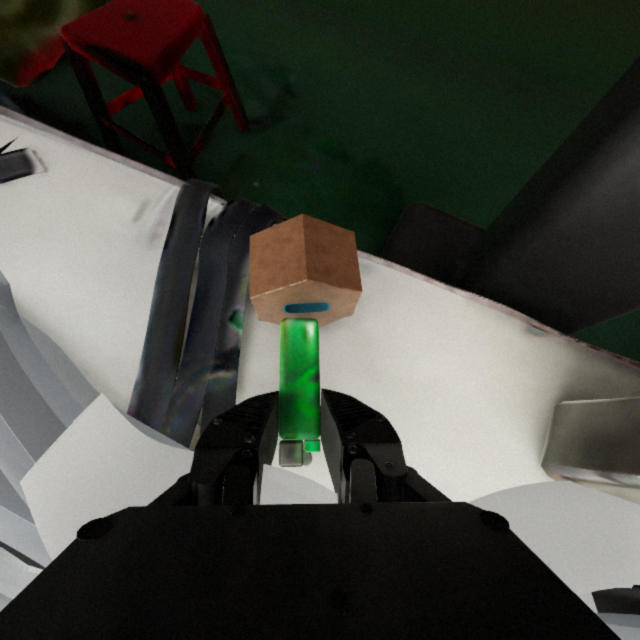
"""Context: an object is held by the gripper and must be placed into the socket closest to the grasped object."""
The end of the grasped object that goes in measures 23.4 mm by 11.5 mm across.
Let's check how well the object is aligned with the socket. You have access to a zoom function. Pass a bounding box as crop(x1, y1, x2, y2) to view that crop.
crop(170, 240, 410, 480)
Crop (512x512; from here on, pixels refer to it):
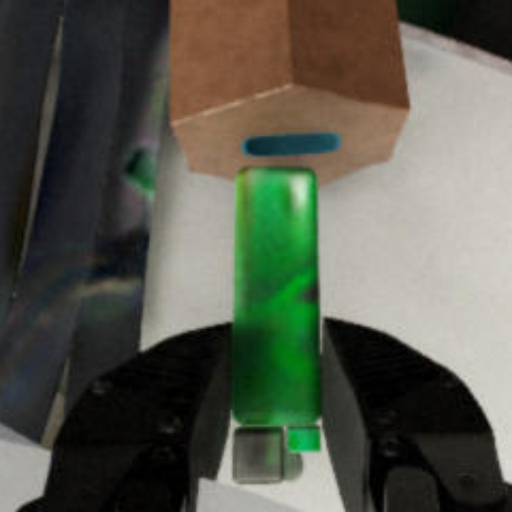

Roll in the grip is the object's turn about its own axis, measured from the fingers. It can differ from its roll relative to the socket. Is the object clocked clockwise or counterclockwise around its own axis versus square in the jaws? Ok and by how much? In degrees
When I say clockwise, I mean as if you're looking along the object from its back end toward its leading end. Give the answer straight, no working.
clockwise, 2 degrees

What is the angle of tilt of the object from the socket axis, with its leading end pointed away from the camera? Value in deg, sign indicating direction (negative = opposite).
-4

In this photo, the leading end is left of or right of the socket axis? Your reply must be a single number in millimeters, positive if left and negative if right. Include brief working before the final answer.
Leading end at (276, 168), socket at (291, 145)
Gap along the axis ≈ 6.0 mm
Pushed straight in, it lands at (275, 149)
Its miss has a component of 16.5 px left
Scale that way ≈ 3.5 px/mm
Offset = 16.5 / 3.5 = 4.7 mm
Answer: 4.7

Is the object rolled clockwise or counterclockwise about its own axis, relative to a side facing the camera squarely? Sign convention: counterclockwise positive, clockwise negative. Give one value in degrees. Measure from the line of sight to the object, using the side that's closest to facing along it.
-1
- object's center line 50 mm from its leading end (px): (274, 351)
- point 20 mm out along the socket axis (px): (296, 212)
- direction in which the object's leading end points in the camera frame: [0.00, -0.96, 0.28]
